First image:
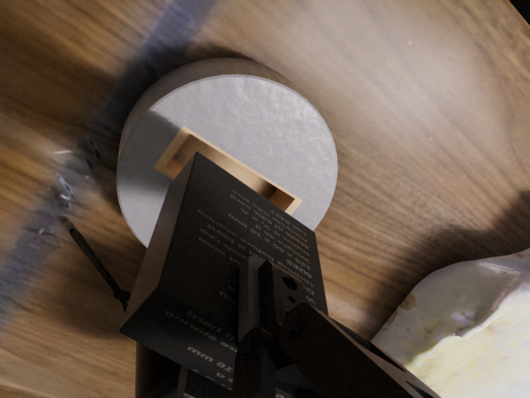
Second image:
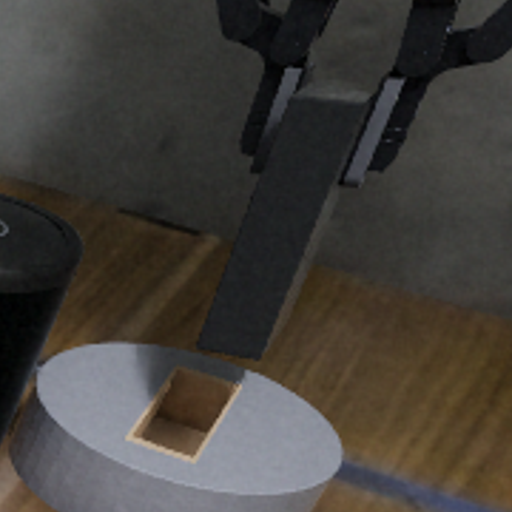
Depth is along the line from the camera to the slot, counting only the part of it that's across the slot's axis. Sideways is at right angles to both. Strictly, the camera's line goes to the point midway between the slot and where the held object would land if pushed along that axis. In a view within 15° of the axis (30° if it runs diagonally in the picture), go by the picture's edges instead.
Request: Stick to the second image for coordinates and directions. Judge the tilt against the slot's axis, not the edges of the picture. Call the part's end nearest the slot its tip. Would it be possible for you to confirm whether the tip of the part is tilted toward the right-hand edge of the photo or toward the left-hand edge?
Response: It is tilted toward the right-hand edge.
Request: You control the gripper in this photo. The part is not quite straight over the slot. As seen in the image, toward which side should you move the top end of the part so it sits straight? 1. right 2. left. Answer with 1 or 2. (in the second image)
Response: 1
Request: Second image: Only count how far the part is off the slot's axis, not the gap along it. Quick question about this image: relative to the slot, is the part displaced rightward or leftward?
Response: It's displaced rightward.
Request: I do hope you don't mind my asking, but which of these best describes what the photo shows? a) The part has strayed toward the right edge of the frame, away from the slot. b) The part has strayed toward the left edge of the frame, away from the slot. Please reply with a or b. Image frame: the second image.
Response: a
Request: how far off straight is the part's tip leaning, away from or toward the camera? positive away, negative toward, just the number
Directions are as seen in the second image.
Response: -10°
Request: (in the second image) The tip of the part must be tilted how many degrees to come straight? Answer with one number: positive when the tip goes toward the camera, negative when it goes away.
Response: -10°
